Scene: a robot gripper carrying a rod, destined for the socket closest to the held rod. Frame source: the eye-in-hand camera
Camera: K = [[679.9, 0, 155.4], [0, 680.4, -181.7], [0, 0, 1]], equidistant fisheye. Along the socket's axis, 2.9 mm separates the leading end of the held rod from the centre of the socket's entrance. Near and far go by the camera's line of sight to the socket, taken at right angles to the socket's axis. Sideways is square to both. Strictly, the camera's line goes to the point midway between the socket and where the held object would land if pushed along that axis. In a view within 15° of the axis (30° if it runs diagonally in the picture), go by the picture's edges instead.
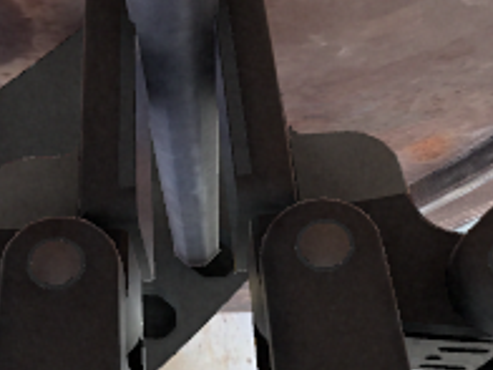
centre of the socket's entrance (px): (212, 252)
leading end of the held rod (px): (196, 247)
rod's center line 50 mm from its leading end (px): (190, 189)
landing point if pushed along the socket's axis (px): (195, 249)
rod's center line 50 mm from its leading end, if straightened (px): (223, 189)
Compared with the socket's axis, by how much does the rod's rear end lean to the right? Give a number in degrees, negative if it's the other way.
-7
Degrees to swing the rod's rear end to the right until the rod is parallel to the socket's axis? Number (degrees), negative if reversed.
7
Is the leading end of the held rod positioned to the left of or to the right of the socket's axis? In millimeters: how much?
left, 4.9 mm
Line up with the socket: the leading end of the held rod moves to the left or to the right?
right
